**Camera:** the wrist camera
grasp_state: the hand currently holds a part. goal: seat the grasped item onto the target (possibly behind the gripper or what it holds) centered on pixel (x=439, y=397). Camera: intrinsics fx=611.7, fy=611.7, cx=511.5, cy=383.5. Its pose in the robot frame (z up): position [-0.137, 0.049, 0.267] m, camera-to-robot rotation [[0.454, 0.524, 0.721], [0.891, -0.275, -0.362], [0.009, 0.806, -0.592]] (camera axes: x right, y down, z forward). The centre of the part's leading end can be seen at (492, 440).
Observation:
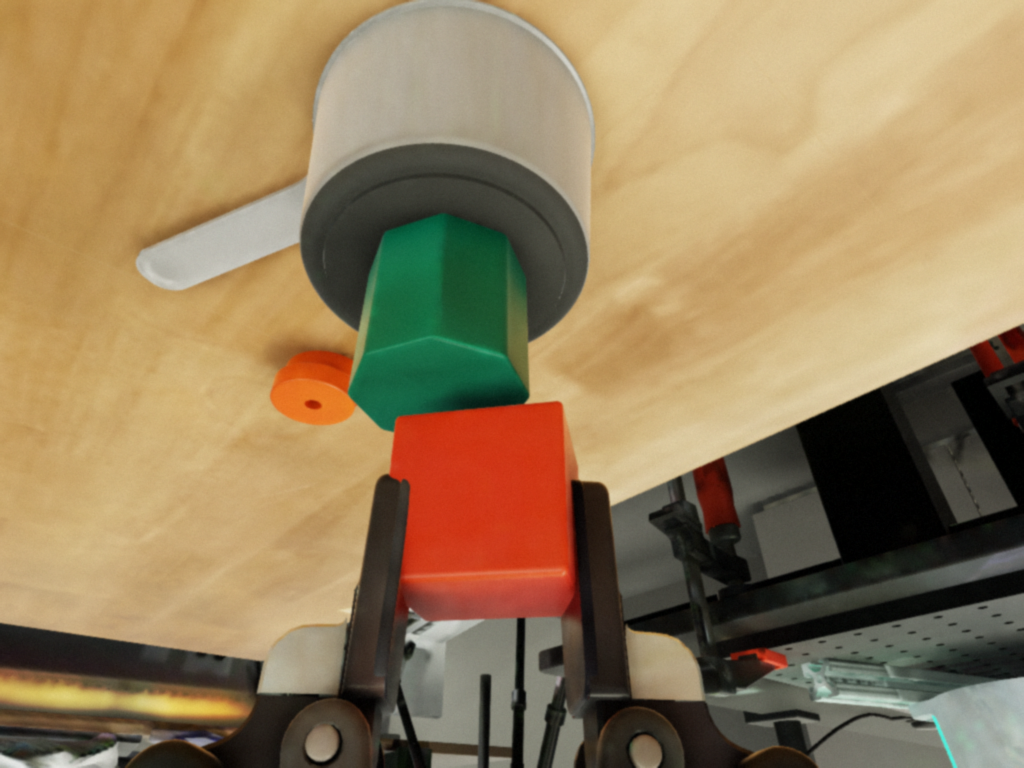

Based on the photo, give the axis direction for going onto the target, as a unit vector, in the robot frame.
[0.00, 0.00, -1.00]
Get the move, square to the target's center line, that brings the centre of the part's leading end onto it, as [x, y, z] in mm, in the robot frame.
[-5.8, -10.2, 0.0]
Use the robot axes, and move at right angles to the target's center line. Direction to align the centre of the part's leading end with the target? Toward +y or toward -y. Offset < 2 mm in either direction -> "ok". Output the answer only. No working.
-y
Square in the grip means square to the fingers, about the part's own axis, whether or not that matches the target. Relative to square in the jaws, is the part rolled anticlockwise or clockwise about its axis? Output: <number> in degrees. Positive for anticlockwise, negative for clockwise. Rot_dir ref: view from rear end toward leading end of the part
15
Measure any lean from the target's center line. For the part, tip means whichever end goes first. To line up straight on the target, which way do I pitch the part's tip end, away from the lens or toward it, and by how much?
Away from the lens, 2°
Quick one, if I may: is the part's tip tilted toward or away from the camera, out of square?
Toward
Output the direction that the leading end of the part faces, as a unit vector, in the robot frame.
[-0.03, 0.03, -1.00]
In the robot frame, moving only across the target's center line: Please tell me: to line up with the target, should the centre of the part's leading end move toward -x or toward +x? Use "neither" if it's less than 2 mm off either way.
-x
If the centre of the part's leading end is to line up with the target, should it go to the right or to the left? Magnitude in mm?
11.7 mm left
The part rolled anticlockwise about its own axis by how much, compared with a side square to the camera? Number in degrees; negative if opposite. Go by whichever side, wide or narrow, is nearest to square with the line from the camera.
13
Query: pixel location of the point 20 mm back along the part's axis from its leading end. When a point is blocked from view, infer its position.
(489, 532)
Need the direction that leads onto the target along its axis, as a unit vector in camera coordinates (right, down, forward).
[-0.01, -0.81, 0.59]
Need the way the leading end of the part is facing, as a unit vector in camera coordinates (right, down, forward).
[0.01, -0.83, 0.56]
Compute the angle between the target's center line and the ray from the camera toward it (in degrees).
55
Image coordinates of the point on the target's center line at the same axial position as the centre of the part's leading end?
(436, 439)
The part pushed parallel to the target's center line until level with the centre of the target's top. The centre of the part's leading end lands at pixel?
(492, 398)
